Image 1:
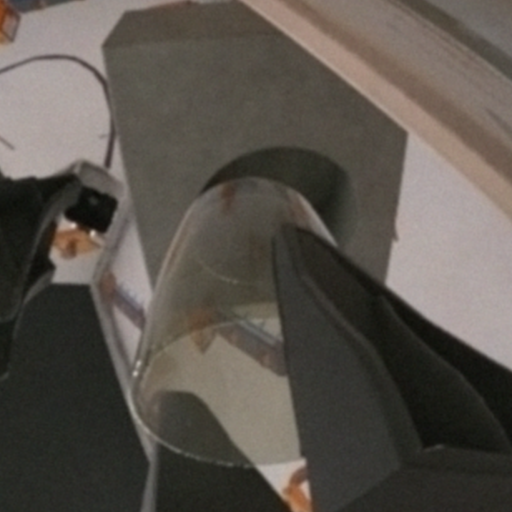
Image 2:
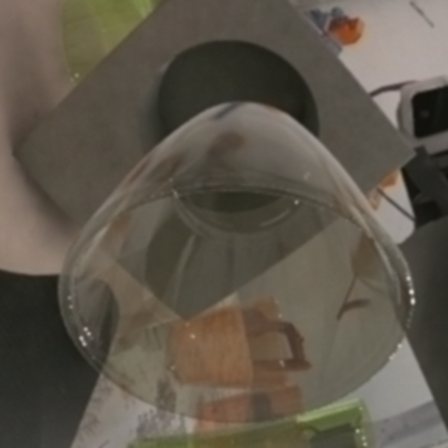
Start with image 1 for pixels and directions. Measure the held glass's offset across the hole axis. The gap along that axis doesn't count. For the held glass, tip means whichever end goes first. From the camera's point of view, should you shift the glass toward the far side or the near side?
The far side
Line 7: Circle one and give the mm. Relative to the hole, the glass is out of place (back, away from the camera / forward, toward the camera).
Forward, toward the camera, 4.3 mm
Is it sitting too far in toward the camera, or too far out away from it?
Too far in toward the camera
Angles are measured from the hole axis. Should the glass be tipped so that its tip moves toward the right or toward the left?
Its tip should move toward the left.
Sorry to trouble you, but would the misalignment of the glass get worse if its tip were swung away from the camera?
Yes
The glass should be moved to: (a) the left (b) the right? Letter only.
b
